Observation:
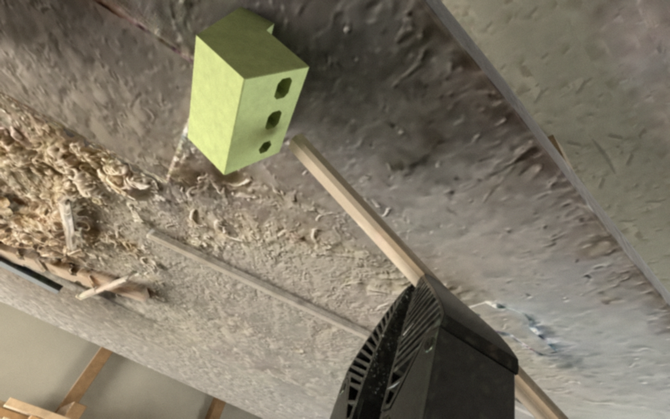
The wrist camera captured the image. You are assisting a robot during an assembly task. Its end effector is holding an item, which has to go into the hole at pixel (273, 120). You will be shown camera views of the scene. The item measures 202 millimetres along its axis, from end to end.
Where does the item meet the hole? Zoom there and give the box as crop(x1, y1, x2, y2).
crop(230, 80, 350, 200)
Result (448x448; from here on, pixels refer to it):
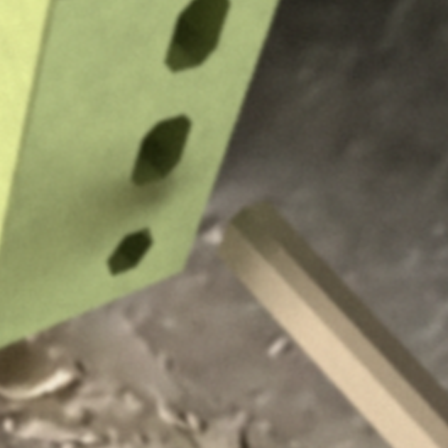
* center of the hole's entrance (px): [161, 150]
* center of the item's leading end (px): [244, 230]
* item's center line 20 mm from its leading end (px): [332, 326]
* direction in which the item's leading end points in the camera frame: [-0.65, -0.72, 0.24]
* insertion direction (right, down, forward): [-0.71, -0.68, 0.21]
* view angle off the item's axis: 63 degrees
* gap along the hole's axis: 13.1 mm
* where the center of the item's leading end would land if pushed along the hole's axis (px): [183, 173]
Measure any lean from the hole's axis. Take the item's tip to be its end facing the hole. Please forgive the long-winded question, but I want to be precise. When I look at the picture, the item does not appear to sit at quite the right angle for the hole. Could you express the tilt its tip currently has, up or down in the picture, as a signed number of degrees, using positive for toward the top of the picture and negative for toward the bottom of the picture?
+4°
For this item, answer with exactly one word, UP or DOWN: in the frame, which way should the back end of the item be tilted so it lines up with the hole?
UP
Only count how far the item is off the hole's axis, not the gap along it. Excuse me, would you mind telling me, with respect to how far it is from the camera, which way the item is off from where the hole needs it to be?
Too far from the camera
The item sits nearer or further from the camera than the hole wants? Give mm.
Further, 8.9 mm.
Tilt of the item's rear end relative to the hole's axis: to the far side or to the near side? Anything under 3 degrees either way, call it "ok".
ok
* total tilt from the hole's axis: 5 degrees
